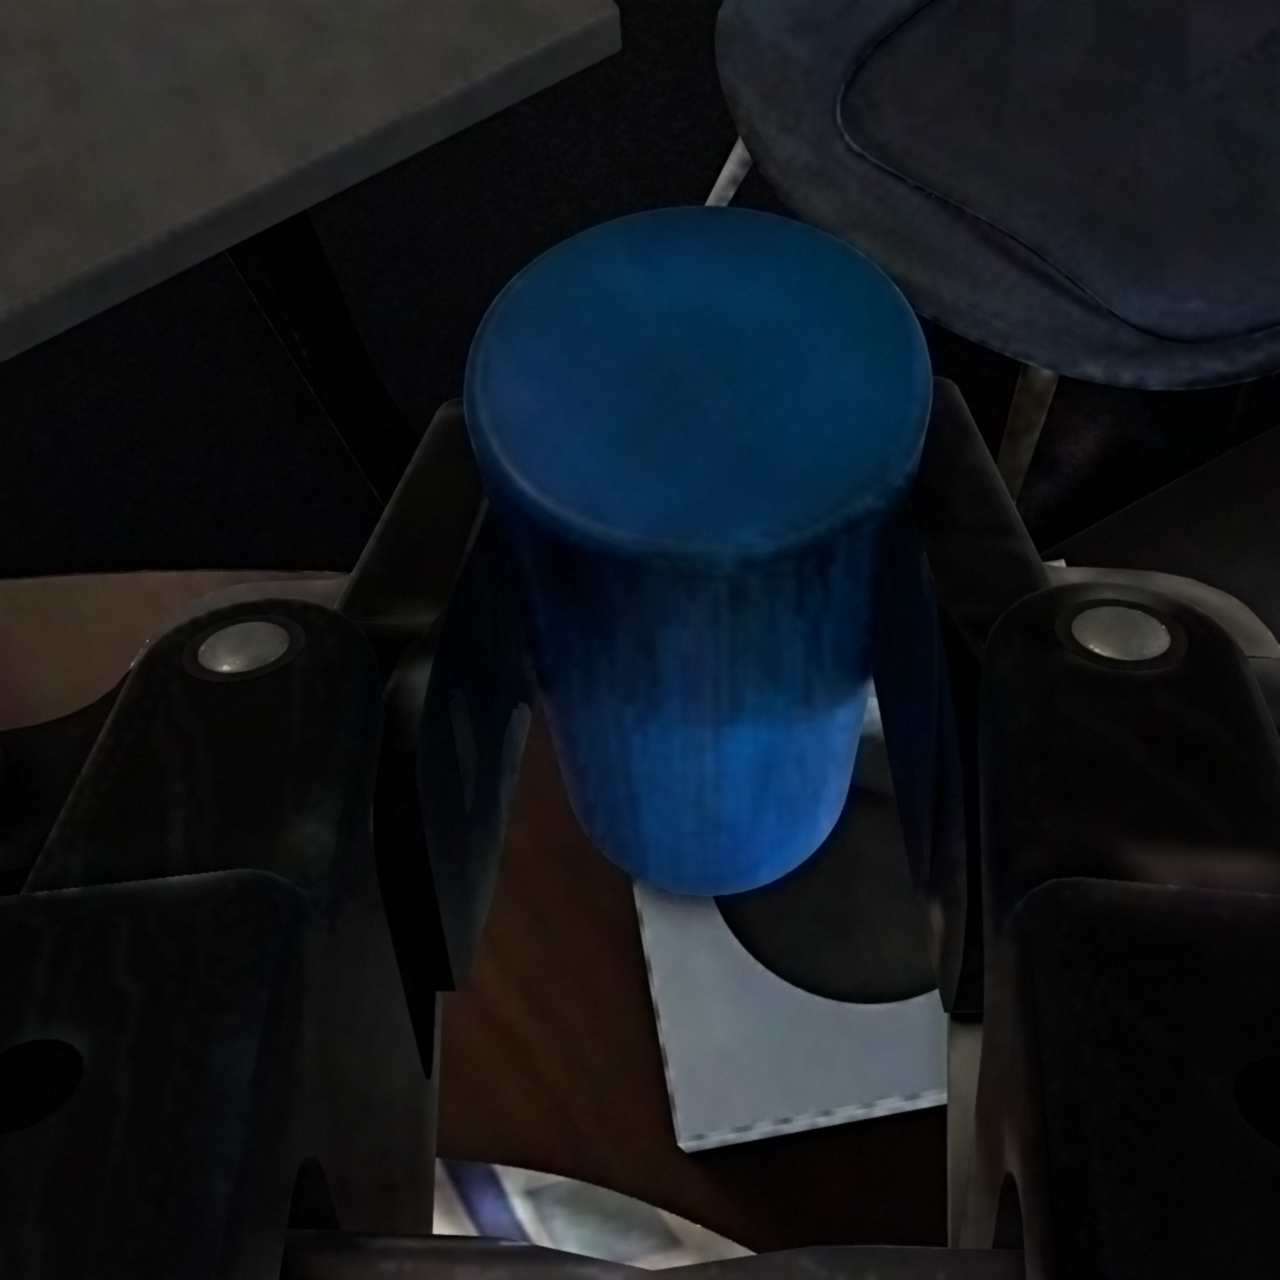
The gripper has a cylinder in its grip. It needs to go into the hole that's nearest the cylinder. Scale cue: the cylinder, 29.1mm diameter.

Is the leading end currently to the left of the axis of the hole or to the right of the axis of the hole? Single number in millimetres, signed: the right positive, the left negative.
-16.8
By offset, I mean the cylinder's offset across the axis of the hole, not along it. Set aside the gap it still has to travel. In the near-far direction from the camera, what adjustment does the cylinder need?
Move it nearer the camera.
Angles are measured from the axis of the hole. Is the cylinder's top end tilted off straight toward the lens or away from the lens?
Away from the lens, 7 degrees.
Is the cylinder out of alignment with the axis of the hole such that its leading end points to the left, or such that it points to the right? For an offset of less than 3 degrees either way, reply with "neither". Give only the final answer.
neither
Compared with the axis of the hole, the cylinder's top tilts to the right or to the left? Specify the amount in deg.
2 degrees left
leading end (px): [706, 761]
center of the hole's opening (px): [858, 842]
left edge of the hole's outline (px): [704, 809]
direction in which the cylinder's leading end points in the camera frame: [0.06, 0.49, 0.87]
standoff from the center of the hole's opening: 5.2 mm
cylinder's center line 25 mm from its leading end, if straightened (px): [705, 673]
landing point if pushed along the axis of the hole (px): [706, 775]
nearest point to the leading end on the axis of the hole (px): [864, 829]
